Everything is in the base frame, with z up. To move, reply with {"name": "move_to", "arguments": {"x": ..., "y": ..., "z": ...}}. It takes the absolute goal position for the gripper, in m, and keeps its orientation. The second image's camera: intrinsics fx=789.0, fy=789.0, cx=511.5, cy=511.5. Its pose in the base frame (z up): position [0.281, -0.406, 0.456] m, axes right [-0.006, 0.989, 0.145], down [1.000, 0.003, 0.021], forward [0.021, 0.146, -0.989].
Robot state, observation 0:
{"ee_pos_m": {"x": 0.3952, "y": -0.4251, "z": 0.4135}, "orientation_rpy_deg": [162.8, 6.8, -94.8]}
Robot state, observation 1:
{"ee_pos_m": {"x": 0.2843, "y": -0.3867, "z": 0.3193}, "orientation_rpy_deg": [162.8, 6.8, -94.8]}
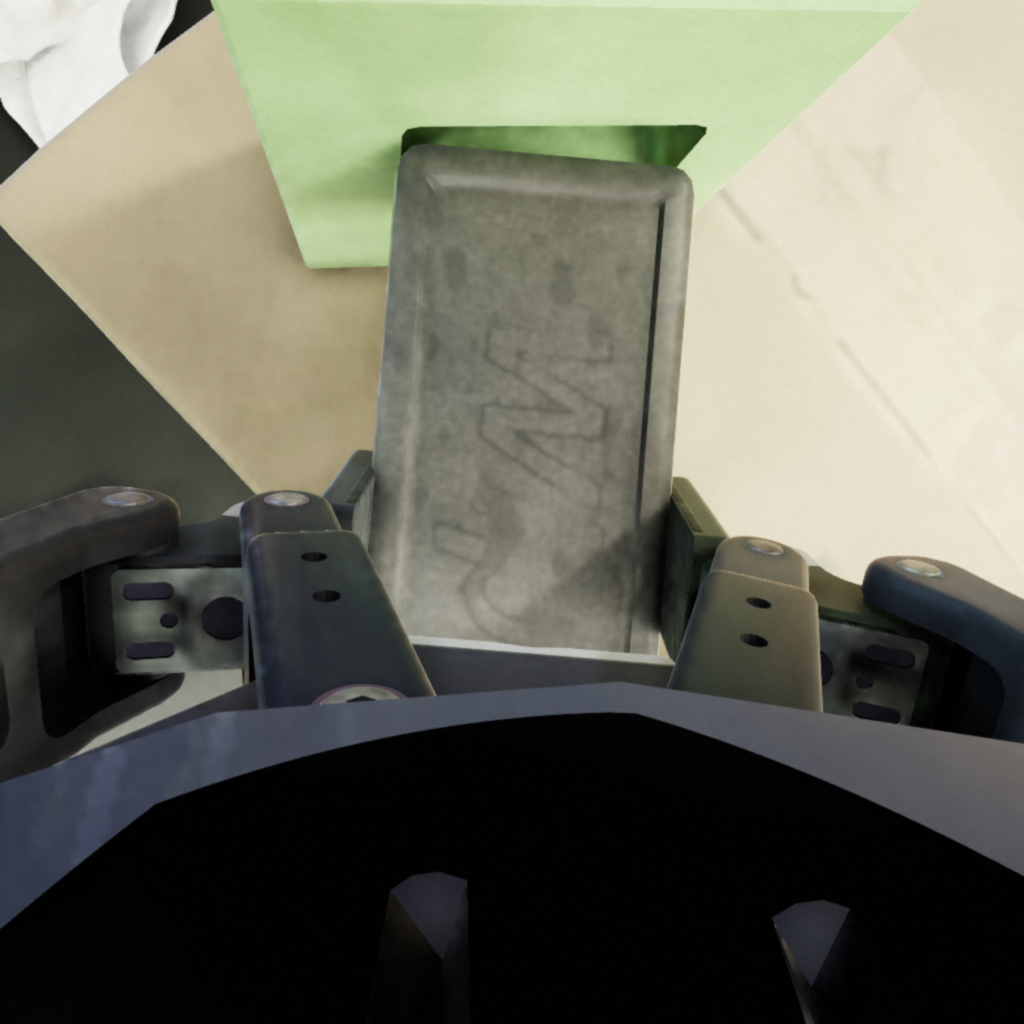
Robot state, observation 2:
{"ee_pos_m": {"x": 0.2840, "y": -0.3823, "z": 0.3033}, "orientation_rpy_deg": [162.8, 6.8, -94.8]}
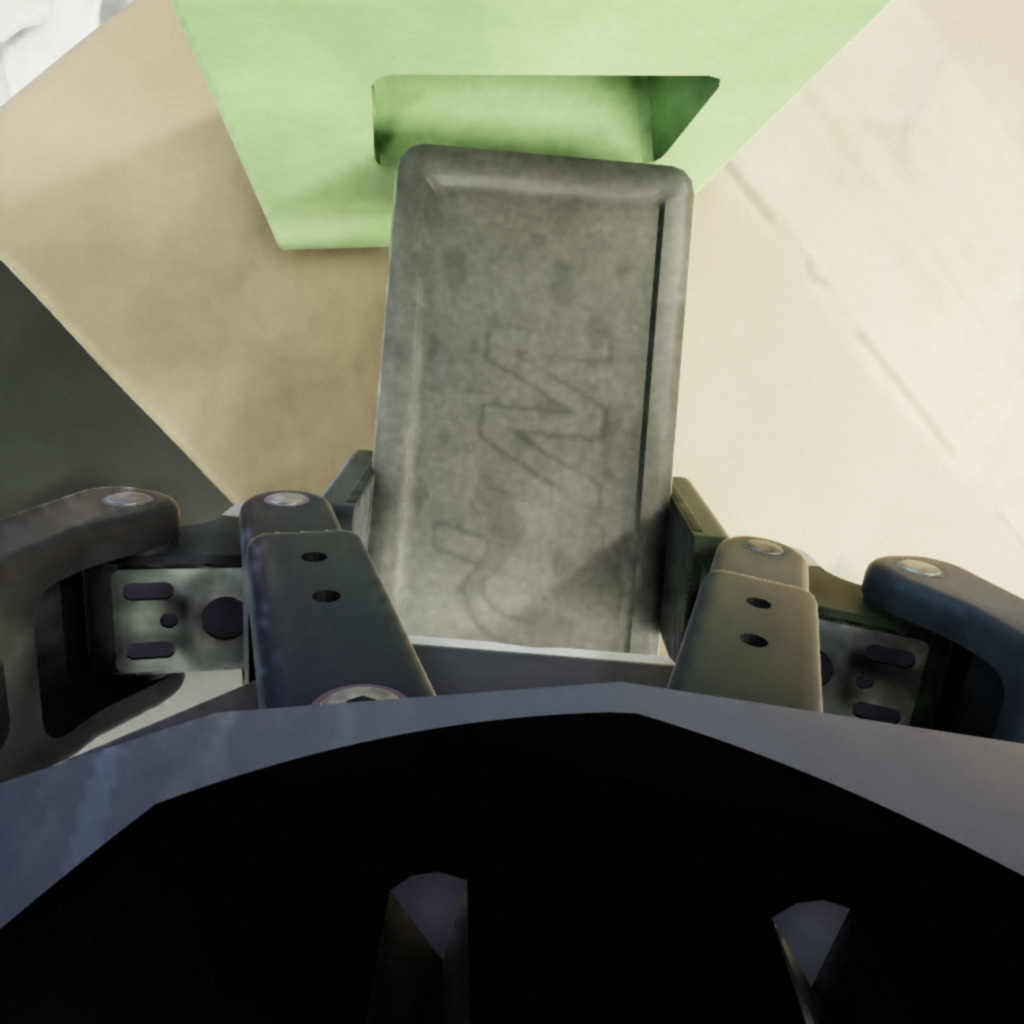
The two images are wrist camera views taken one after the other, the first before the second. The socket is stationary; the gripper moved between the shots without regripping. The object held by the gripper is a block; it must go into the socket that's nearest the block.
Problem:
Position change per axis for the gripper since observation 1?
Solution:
{"x": -0.0003, "y": 0.0044, "z": -0.0160}
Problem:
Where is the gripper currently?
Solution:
{"x": 0.2840, "y": -0.3823, "z": 0.3033}
